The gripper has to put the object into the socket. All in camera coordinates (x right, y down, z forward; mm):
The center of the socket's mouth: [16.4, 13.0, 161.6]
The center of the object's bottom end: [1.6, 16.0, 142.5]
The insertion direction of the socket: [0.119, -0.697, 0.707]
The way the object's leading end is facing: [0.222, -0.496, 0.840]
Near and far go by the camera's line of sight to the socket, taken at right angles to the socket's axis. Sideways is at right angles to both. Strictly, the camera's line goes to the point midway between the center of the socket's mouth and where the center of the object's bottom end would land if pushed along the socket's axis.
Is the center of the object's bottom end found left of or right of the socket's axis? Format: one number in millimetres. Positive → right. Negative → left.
-13.1
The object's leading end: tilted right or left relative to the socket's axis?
right
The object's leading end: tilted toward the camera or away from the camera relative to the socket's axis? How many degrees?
13.6 deg away
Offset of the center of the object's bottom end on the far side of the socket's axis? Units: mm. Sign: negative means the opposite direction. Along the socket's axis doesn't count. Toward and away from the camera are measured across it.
-11.0
